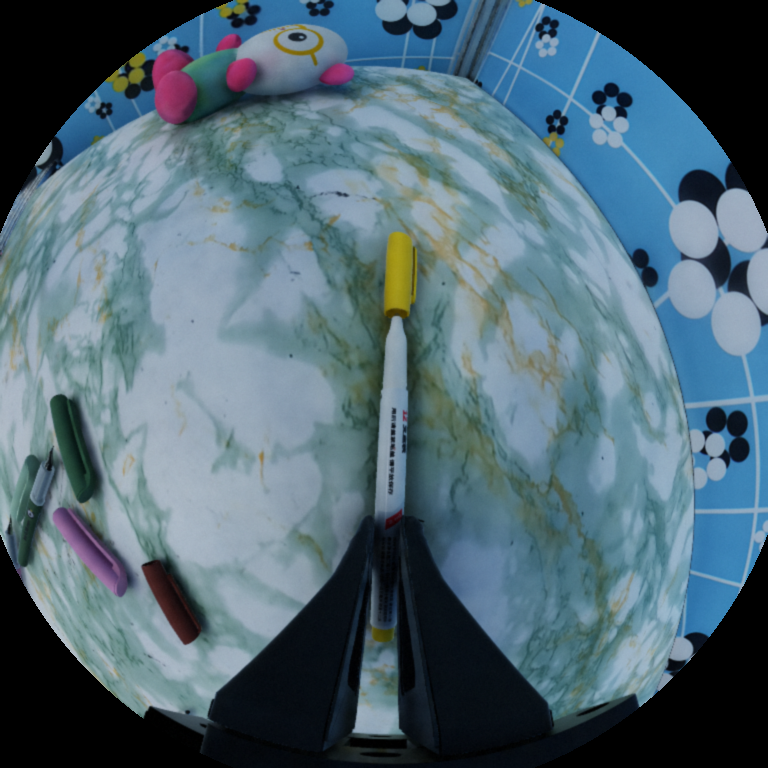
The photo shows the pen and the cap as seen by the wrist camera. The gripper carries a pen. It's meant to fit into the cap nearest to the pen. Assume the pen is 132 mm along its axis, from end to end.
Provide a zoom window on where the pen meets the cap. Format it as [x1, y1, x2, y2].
[350, 290, 450, 390]
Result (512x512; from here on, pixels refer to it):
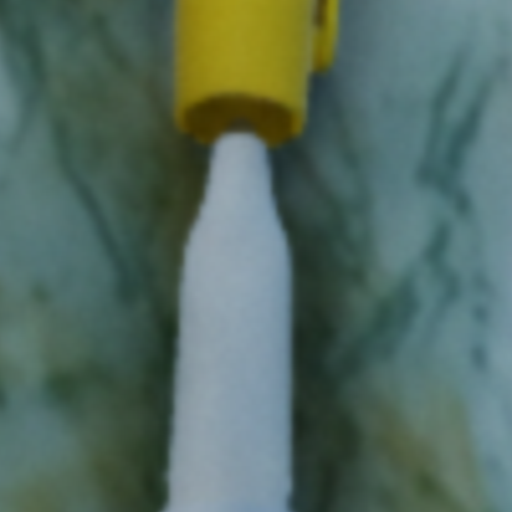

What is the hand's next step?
Tilt the pen's back end 2° away from the camera, pivoting on its leading end. Move the pen 2.0 mm away from the camera. Then push it straight in.
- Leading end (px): [241, 118]
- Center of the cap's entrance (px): [239, 122]
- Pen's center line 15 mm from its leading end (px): [235, 290]
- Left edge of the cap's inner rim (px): [182, 120]
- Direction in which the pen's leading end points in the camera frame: [0.04, -0.97, 0.25]
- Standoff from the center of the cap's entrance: 0.6 mm
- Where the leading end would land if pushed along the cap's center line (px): [241, 112]
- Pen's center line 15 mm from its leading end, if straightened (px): [232, 293]
